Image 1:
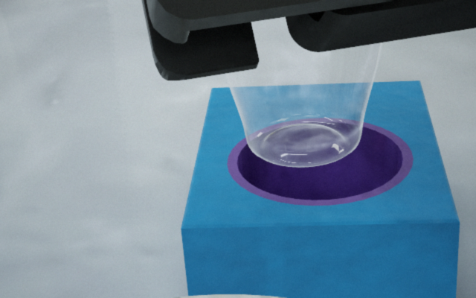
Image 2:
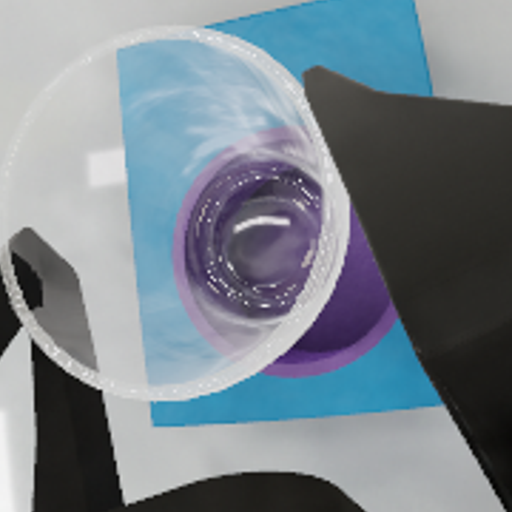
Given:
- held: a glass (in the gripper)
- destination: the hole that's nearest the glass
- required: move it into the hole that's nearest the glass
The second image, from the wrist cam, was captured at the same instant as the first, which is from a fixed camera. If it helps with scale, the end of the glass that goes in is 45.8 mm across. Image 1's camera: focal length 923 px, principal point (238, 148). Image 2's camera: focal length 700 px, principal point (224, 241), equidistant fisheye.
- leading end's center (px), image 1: (303, 145)
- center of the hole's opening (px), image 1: (319, 157)
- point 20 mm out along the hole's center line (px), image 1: (317, 96)
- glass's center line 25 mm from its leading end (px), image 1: (300, 67)
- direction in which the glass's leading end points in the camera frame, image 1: [0.07, 0.89, 0.45]
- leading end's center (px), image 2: (264, 240)
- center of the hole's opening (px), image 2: (289, 250)
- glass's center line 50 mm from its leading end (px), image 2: (170, 212)
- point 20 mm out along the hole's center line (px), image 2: (264, 244)
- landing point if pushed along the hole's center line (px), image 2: (268, 241)
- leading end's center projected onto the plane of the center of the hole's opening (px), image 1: (304, 154)
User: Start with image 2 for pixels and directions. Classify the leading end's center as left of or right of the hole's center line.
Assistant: left
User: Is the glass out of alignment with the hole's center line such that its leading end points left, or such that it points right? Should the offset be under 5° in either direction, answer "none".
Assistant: none
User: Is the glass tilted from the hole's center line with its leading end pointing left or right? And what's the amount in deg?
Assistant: 0°
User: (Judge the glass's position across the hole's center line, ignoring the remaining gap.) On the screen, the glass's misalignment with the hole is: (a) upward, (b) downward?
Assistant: (a) upward
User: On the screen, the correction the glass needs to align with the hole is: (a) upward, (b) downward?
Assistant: (b) downward
